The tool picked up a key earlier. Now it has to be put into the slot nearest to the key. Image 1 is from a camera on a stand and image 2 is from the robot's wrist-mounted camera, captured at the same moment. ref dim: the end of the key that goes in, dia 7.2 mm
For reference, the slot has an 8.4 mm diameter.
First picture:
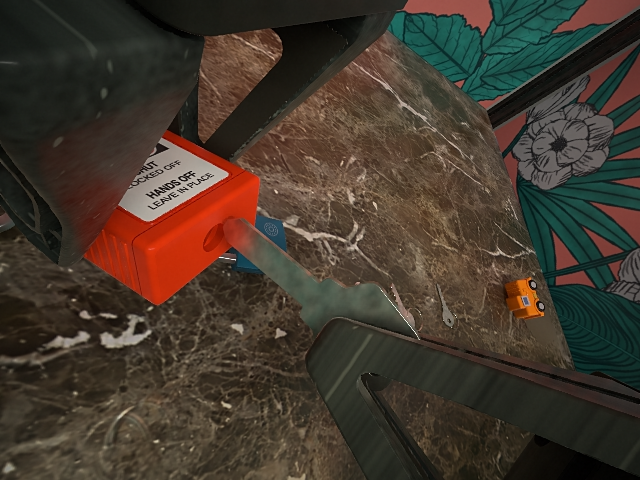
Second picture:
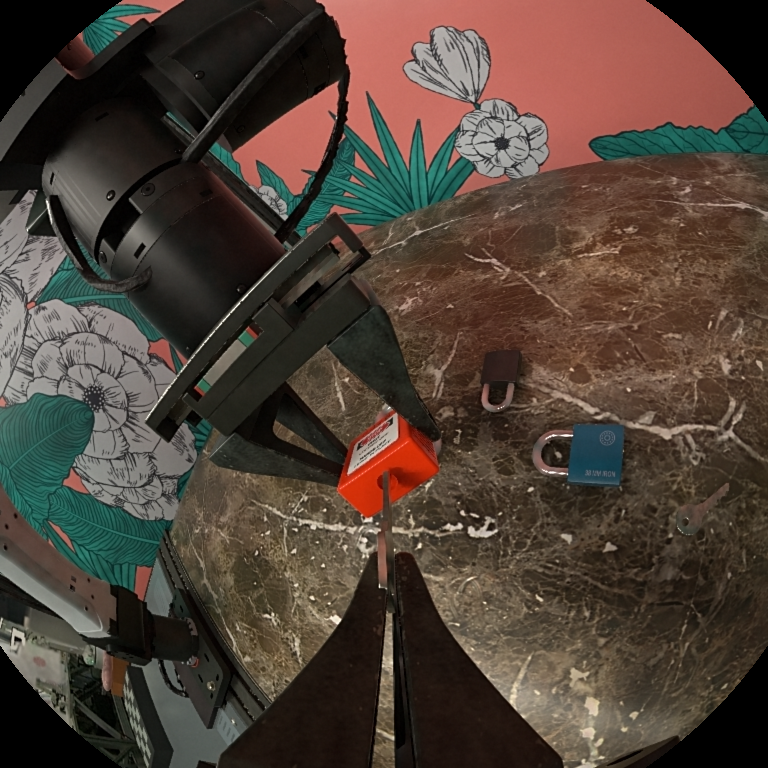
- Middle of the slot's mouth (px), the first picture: (214, 237)
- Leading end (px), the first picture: (226, 222)
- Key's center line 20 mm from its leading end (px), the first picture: (285, 270)
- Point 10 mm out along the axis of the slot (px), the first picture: (245, 255)
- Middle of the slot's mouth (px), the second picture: (387, 482)
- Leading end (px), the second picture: (386, 473)
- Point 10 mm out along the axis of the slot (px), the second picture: (386, 496)
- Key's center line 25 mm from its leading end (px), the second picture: (387, 521)
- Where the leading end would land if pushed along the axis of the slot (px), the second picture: (387, 471)
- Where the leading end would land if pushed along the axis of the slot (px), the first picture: (222, 220)

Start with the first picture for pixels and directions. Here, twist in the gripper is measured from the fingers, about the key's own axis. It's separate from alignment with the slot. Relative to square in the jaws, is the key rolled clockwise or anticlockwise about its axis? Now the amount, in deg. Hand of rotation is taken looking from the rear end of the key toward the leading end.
Anticlockwise, 11°

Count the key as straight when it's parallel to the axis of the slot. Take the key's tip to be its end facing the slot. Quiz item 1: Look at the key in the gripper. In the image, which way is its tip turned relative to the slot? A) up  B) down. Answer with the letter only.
A

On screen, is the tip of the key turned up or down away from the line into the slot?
up

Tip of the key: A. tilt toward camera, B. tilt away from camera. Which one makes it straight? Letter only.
B

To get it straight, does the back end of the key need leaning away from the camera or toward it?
Toward the camera

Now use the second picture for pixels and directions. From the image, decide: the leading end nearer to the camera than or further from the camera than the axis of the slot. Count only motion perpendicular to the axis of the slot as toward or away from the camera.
Nearer

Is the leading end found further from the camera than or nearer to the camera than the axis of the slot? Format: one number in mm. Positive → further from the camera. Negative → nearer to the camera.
-5

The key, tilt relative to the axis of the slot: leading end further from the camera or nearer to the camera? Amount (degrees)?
Nearer, 10°

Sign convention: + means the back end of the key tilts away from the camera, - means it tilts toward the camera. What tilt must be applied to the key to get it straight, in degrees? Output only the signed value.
-10
